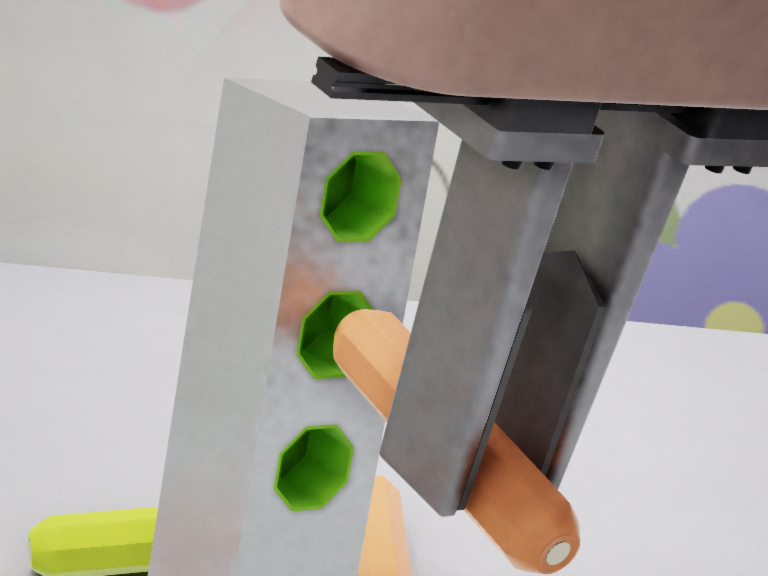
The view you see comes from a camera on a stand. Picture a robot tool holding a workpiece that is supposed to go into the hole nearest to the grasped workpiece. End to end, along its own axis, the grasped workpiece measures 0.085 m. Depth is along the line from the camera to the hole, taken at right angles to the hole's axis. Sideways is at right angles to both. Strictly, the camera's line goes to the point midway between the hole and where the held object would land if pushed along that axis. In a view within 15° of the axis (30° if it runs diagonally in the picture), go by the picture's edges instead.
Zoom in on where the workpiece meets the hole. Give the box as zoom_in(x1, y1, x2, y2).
zoom_in(230, 240, 410, 420)
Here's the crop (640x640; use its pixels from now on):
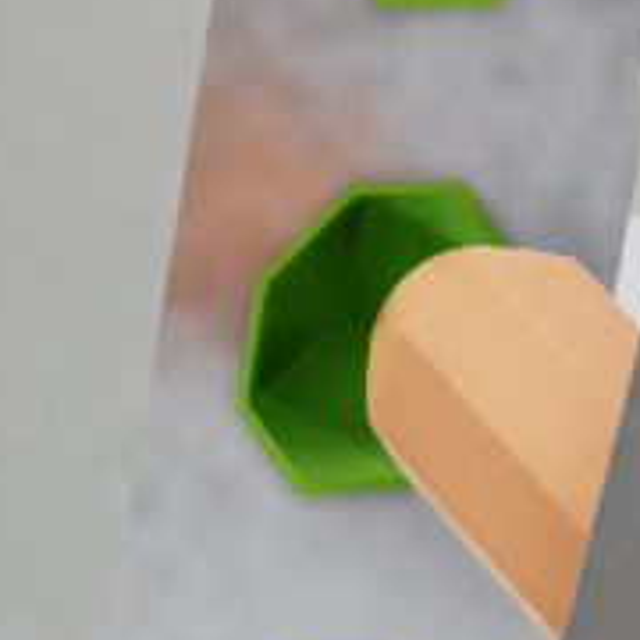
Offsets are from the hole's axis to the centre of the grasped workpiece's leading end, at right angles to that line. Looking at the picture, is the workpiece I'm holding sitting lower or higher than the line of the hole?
higher
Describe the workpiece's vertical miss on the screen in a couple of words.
Too far up
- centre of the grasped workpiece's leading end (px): (443, 315)
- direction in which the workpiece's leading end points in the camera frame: [-0.51, -0.54, 0.67]
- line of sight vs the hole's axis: 40 degrees
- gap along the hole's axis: 6.1 mm
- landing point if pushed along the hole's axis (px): (391, 286)
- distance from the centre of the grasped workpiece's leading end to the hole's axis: 3.6 mm
